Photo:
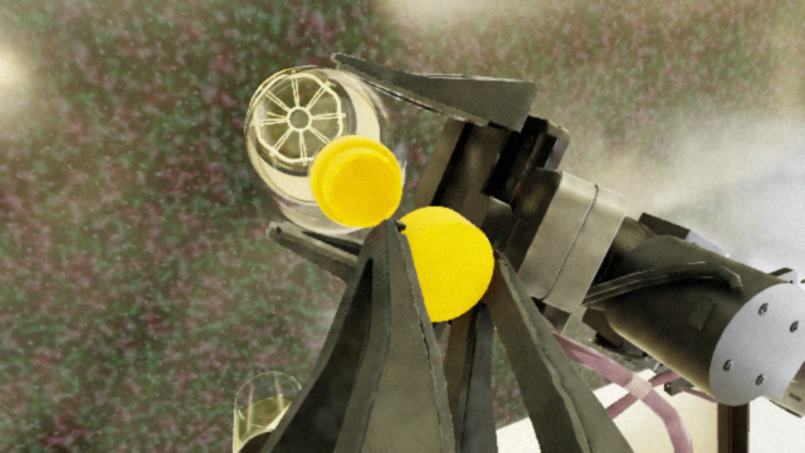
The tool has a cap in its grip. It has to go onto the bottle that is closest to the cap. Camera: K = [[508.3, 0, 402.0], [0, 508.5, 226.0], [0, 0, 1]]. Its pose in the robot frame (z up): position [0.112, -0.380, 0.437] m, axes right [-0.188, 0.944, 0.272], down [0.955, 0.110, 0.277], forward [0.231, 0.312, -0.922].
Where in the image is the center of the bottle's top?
(365, 191)
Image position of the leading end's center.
(427, 255)
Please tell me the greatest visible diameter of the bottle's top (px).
77 px
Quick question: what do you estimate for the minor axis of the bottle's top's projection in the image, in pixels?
73 px
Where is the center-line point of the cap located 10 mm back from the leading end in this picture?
(442, 270)
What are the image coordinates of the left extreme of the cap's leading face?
(378, 262)
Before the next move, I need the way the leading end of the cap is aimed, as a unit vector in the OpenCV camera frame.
[-0.35, -0.34, 0.88]
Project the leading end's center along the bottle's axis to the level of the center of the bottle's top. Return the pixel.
(397, 224)
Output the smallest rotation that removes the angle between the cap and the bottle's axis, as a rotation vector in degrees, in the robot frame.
[5, -3, 0]
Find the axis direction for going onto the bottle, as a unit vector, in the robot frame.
[0.00, 0.00, -1.00]
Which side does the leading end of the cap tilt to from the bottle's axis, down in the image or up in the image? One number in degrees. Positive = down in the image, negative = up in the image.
-4
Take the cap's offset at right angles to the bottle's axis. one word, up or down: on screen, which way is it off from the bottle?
down
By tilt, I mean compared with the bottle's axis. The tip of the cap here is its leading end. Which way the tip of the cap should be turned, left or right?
It should be turned to the right.
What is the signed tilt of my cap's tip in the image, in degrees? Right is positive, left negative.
-5°
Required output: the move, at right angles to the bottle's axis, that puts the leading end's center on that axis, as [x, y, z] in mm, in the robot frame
[-9.8, -13.0, 0.0]
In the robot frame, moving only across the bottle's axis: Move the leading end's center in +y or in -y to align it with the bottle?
-y
